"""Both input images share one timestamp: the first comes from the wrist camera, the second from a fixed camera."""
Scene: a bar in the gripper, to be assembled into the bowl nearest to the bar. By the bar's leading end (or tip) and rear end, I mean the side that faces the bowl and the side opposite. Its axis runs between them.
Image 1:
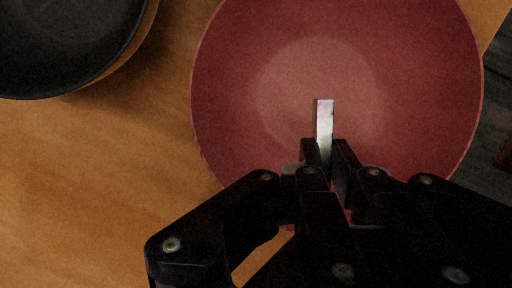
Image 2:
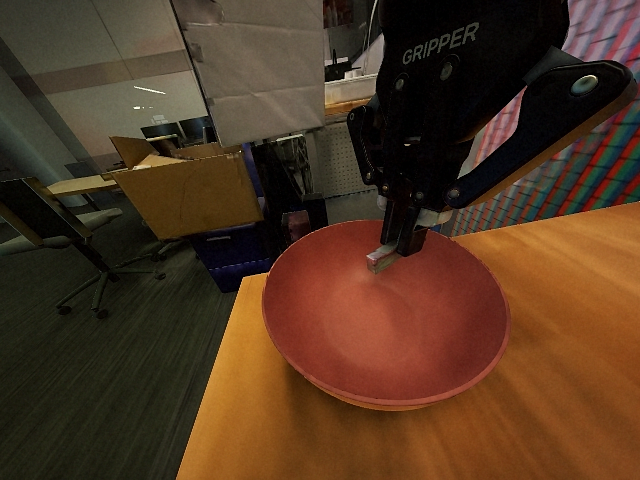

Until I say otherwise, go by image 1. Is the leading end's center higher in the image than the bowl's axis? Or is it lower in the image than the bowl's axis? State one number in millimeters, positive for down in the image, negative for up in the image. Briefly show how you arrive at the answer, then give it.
Leading end at (318, 149), bowl at (332, 103)
Gap along the axis ≈ 6.9 mm
Pushed straight in, it lands at (317, 146)
Its miss has a component of 43.1 px down in the image
Scale that way ≈ 1.68 px/mm
Offset = 43.1 / 1.68 = 25.7 mm
So: +25.7
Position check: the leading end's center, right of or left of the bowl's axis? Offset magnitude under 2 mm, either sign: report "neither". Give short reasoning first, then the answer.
Leading end at (318, 149), bowl at (332, 103)
Gap along the axis ≈ 6.9 mm
Pushed straight in, it lands at (317, 146)
Its miss has a component of 13.9 px left
Scale that way ≈ 1.71 px/mm
Offset = 13.9 / 1.71 = 8.1 mm
So: left
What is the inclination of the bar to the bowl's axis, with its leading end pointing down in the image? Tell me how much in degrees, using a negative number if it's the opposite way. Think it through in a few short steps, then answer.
Leading end at (318, 149)
10 mm back along its center line: (322, 151)
If it were straight, that would be at (322, 153)
The difference has a component of 1.0 px up in the image
At about 1.79 px/mm, that's 1.0 / 1.79 = 0.6 mm
Its rear end leans asin(0.6 / 10) = 3° that way, so its leading end points down in the image
So: +3
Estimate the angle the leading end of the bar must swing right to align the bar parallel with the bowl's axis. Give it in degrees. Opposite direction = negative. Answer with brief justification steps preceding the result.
Leading end at (318, 149)
10 mm back along its center line: (322, 151)
If it were straight, that would be at (322, 153)
The difference has a component of 0.7 px right
At about 1.85 px/mm, that's 0.7 / 1.85 = 0.4 mm
Its rear end leans asin(0.4 / 10) = 2° that way, so its leading end points left
So: +2
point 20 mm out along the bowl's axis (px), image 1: (341, 106)
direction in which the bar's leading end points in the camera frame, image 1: [0.00, -0.14, 0.99]
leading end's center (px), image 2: (397, 254)
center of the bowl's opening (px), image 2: (366, 269)
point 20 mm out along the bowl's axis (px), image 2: (366, 249)
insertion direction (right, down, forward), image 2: [0.15, 0.83, 0.54]
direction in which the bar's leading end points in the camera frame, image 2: [0.22, 0.82, 0.53]
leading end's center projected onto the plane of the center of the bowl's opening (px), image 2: (397, 260)
